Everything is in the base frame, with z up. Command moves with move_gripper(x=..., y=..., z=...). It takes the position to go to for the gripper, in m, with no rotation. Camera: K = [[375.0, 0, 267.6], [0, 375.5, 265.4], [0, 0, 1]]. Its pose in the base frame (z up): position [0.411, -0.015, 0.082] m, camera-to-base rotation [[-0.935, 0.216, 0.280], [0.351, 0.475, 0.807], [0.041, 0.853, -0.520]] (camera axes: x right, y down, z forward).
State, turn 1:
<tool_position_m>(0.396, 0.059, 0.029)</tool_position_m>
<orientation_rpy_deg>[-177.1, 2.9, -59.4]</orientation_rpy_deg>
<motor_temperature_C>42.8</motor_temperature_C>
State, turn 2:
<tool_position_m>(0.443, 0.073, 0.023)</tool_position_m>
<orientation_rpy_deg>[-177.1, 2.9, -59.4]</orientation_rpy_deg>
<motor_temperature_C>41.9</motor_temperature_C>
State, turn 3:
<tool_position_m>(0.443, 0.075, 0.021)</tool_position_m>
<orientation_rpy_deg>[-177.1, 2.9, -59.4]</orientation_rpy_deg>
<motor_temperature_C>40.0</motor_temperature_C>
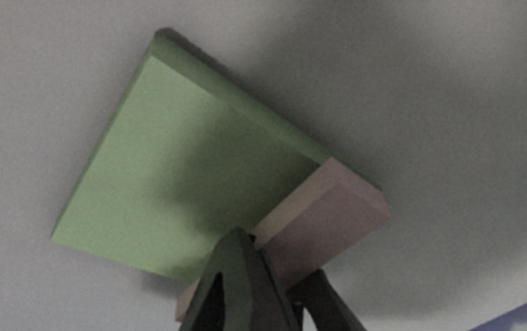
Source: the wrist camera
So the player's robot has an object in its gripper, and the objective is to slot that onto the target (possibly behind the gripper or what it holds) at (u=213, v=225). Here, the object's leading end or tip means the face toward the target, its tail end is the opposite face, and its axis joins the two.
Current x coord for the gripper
0.443
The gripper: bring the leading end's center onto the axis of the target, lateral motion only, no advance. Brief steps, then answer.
Now at (0.443, 0.075, 0.021)
Move by (0.013, -0.008, 0.000)
x: 0.443 + 0.013 = 0.456
y: 0.075 - 0.008 = 0.067
z: 0.021 + 0.000 = 0.021
So: move_gripper(x=0.456, y=0.067, z=0.021)
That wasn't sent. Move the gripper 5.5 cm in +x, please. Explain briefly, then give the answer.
Now at (0.443, 0.075, 0.021)
Move by (0.055, 0.000, 0.000)
x: 0.443 + 0.055 = 0.498
y: 0.075 + 0.000 = 0.075
z: 0.021 + 0.000 = 0.021
So: move_gripper(x=0.498, y=0.075, z=0.021)
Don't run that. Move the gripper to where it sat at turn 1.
move_gripper(x=0.396, y=0.059, z=0.029)
